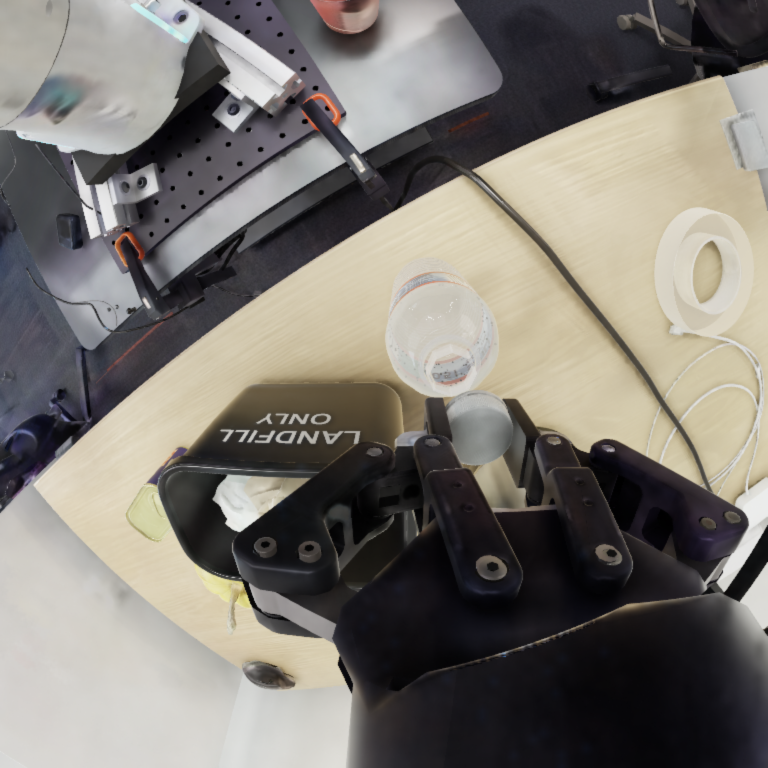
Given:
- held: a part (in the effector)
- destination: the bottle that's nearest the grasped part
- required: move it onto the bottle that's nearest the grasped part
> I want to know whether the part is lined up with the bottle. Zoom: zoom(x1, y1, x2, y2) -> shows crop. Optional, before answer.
zoom(370, 320, 540, 490)
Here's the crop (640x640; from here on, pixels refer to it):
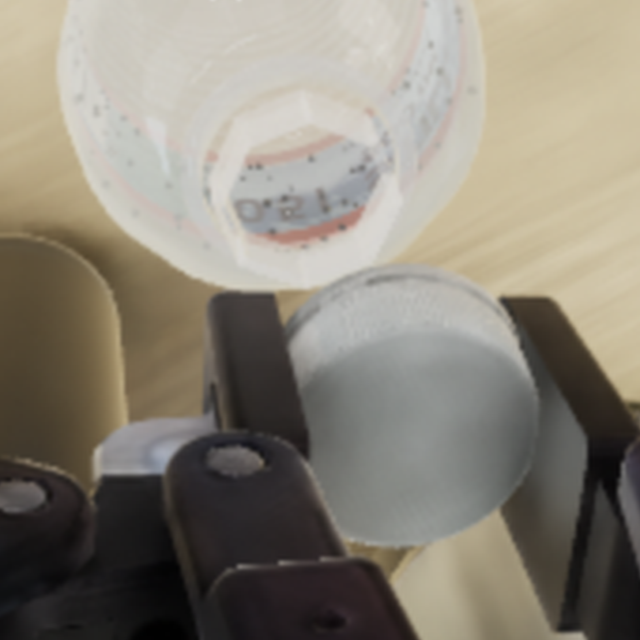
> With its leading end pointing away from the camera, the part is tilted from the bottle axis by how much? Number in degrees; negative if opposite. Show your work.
If it were straight, the part would be seen about 32° from end-on
It's seen about 32° from end-on
Its back end leans 32 - 32 = 0°
So: 0
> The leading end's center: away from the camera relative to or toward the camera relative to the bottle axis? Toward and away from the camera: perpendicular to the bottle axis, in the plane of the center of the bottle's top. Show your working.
Leading end at (393, 382), bottle at (308, 203)
Gap along the axis ≈ 28.1 mm
Pushed straight on, it lands at (358, 268)
Its miss has a component of 76.3 px away from the camera
Scale that way ≈ 7.34 px/mm
Offset = 76.3 / 7.34 = 10.4 mm
So: Away
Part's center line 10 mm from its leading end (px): (409, 431)
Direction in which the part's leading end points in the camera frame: [0.04, -0.42, 0.91]
